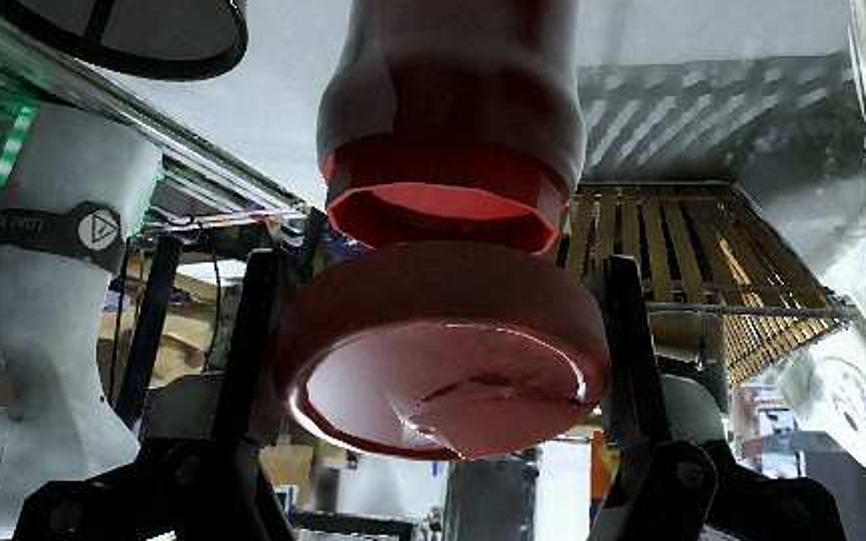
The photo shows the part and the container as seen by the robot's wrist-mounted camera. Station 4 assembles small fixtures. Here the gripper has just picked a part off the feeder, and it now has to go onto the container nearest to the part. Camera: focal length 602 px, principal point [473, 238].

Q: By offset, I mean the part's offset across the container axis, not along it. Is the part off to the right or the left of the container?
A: It's off to the right.
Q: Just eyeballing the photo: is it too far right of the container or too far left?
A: It's too far right.
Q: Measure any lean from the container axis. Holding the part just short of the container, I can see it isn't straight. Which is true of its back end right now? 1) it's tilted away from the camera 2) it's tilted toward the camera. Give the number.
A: 2
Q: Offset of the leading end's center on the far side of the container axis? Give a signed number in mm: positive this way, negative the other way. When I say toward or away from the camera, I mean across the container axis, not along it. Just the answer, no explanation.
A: -18.3
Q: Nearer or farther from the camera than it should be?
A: nearer
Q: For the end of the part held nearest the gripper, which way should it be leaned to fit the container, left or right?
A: left
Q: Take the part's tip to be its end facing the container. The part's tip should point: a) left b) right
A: b
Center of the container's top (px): [441, 231]
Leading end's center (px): [443, 341]
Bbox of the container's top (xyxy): [325, 182, 556, 265]
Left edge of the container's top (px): [326, 218]
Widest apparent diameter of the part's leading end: 319 px
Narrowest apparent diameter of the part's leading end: 171 px
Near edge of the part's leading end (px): [449, 238]
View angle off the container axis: 70.4 degrees
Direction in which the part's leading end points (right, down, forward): [-0.04, -0.75, 0.66]
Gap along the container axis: 30.6 mm
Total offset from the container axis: 18.6 mm
